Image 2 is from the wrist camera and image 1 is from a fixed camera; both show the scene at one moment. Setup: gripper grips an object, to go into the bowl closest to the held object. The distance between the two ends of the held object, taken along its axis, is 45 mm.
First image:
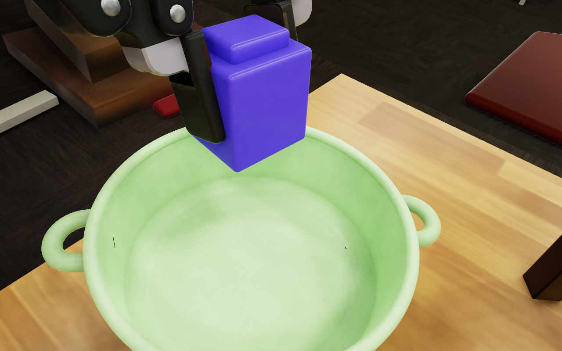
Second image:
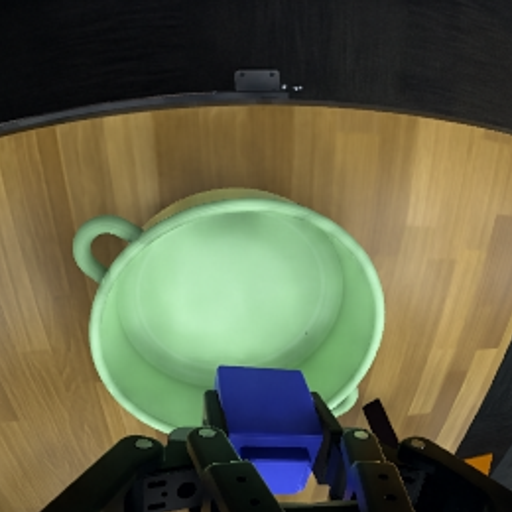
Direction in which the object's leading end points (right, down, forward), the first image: [-0.03, 0.75, 0.66]
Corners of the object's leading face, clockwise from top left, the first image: (190, 136), (258, 107), (306, 139), (236, 175)
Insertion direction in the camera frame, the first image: [-0.09, 0.71, 0.70]
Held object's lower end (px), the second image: (253, 396)

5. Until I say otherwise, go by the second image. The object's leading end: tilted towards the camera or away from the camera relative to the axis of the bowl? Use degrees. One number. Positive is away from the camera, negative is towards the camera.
5
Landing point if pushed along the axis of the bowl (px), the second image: (240, 336)

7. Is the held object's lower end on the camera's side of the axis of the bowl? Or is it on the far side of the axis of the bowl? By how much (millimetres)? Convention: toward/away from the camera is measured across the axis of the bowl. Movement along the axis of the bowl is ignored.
Camera's side, 8 mm

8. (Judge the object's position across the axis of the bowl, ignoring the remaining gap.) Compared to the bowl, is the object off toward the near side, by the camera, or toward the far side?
Toward the near side, 8 mm.

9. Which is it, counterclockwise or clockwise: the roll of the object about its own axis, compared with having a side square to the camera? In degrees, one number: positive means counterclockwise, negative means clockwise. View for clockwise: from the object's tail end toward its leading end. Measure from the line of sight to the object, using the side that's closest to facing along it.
-21
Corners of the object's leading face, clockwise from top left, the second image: (217, 362), (302, 368), (285, 425), (207, 422)

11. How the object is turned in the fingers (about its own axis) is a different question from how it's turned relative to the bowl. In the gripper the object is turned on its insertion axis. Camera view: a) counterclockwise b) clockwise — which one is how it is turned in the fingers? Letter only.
b
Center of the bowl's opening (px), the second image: (242, 348)
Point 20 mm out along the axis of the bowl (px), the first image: (260, 184)
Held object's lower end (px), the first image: (248, 137)
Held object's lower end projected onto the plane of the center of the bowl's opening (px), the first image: (245, 206)
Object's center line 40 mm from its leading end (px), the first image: (245, 44)
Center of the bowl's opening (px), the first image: (257, 213)
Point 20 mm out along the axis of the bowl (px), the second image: (247, 373)

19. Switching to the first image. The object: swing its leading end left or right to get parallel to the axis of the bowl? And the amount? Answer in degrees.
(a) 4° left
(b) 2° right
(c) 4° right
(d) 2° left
a
